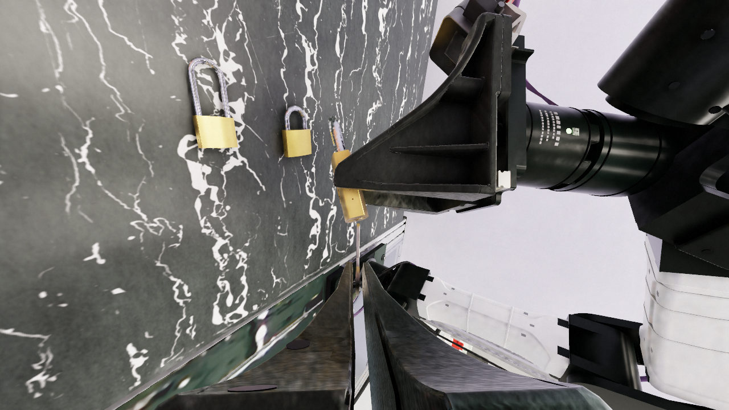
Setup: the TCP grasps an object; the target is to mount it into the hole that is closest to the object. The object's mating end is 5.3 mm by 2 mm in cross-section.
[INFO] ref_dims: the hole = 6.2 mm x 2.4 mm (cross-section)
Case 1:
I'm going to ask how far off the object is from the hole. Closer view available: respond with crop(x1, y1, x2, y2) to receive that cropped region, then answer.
crop(310, 200, 410, 300)
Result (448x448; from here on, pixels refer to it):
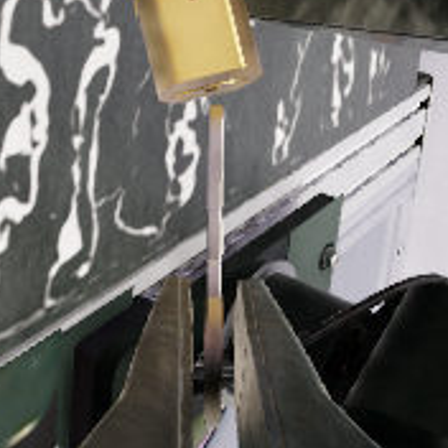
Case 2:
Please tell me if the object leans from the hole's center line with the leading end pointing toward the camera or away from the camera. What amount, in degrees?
Away, 3 degrees
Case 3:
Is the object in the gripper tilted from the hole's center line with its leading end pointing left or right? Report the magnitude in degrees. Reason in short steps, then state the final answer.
Leading end at (216, 106)
30 mm back along its center line: (213, 332)
If it were straight, that would be at (270, 323)
The difference has a component of 57.6 px left
At about 7.53 px/mm, that's 57.6 / 7.53 = 7.6 mm
Its tail end leans asin(7.6 / 30) = 15° that way, so its leading end points right
Final answer: Right, 15 degrees
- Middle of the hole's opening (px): (211, 89)
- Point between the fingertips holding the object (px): (210, 263)
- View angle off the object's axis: 85 degrees
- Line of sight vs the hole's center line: 87 degrees
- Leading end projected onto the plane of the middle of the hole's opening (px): (211, 85)
